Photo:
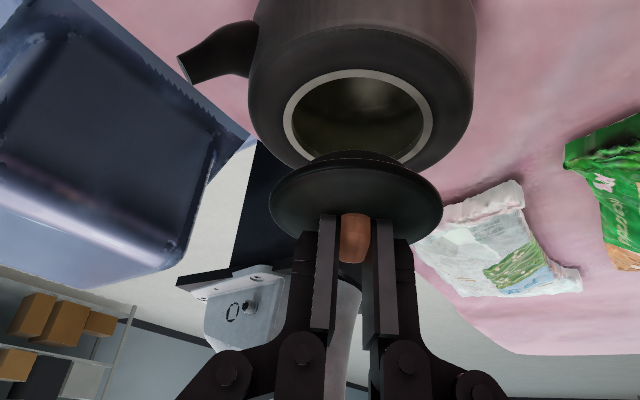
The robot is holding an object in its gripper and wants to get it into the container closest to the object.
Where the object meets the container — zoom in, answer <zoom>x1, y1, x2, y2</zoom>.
<zoom>200, 40, 530, 370</zoom>
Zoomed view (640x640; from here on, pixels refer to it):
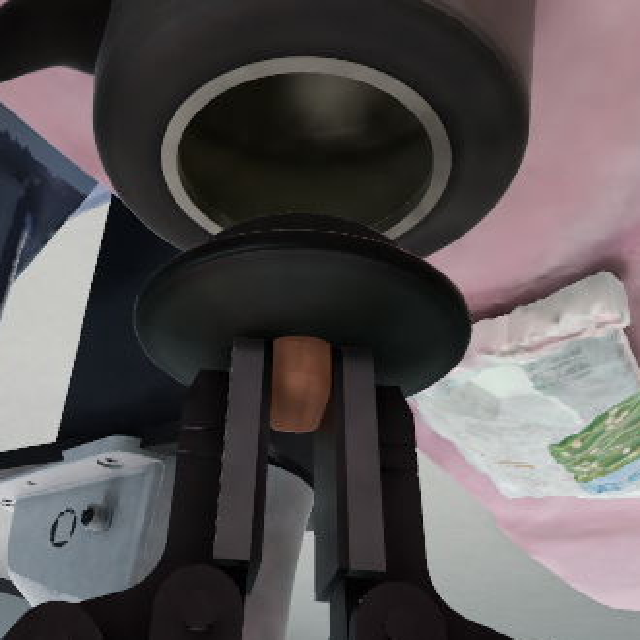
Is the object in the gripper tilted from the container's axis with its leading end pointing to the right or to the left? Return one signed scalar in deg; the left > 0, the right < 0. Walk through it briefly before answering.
Leading end at (301, 282)
20 mm back along its center line: (297, 377)
If it were straight, that would be at (296, 377)
The difference has a component of 0.6 px to the right
At about 5.74 px/mm, that's 0.6 / 5.74 = 0.1 mm
Its rear end leans asin(0.1 / 20) = 0° that way
So: 0
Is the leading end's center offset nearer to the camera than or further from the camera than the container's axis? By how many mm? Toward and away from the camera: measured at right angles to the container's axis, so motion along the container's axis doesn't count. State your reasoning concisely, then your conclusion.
Leading end at (301, 282), container at (303, 174)
Gap along the axis ≈ 24.9 mm
Pushed straight in, it lands at (305, 183)
Its miss has a component of 9.1 px further from the camera
Scale that way ≈ 3.32 px/mm
Offset = 9.1 / 3.32 = 2.7 mm
So: 2.7 mm further
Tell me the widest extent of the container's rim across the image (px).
257
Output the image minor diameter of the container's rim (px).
177
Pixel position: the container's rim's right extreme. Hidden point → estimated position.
(433, 178)
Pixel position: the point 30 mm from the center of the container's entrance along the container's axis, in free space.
(297, 297)
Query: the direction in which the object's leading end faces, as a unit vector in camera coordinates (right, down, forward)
[0.08, -0.85, 0.53]
